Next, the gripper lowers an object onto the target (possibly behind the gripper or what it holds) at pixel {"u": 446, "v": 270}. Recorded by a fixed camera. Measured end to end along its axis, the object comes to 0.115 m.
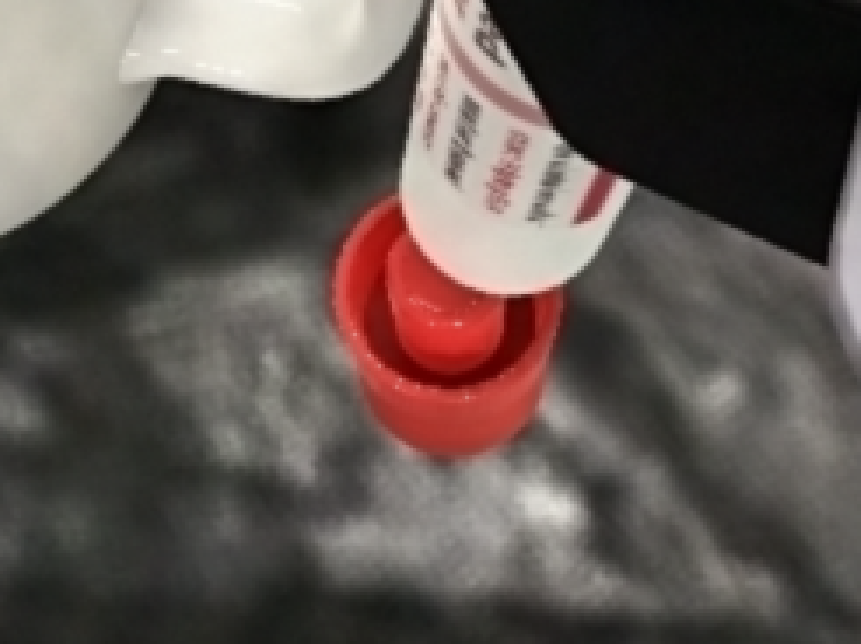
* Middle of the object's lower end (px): (505, 193)
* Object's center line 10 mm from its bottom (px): (520, 153)
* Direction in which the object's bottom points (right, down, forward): [-0.01, 0.43, 0.90]
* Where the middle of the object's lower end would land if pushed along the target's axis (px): (505, 203)
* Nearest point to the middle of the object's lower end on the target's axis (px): (446, 260)
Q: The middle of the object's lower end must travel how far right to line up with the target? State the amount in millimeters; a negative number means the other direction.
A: -4.8
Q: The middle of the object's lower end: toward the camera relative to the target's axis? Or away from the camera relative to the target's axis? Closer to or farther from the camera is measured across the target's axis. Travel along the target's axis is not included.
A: Away
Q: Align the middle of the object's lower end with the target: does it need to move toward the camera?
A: Yes
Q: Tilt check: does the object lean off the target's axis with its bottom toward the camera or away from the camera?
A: Away
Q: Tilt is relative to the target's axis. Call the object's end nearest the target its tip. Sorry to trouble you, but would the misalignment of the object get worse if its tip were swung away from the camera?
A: Yes
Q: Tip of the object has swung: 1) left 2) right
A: 1
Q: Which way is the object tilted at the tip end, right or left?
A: Left
